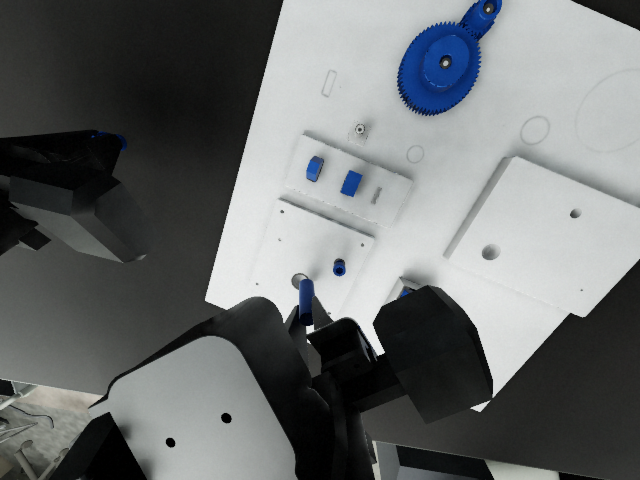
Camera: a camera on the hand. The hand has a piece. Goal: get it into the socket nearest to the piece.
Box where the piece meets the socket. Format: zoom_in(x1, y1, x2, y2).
zoom_in(260, 230, 360, 330)
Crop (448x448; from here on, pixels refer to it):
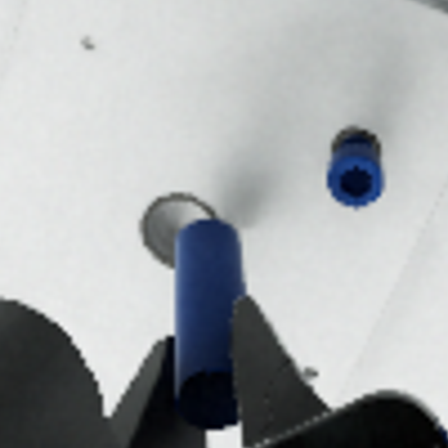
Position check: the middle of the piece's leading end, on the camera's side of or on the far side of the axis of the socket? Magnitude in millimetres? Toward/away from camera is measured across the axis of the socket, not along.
4.7 mm to the camera's side
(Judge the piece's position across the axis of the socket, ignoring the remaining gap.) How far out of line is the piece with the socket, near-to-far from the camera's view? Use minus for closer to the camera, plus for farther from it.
-4.7 mm
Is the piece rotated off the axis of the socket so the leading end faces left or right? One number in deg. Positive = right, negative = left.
-14
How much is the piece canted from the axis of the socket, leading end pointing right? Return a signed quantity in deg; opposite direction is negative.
-14
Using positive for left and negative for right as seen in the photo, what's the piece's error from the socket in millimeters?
-7.2 mm
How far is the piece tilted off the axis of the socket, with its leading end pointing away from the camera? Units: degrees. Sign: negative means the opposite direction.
-5
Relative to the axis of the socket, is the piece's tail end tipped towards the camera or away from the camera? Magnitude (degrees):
5° away
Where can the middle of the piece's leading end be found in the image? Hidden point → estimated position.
[207, 244]
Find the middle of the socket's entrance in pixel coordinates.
[180, 232]
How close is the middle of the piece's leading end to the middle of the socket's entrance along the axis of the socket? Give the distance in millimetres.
9.4 mm
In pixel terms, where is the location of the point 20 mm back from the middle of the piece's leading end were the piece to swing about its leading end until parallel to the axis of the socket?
[193, 287]
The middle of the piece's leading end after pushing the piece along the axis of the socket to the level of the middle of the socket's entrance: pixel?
[213, 226]
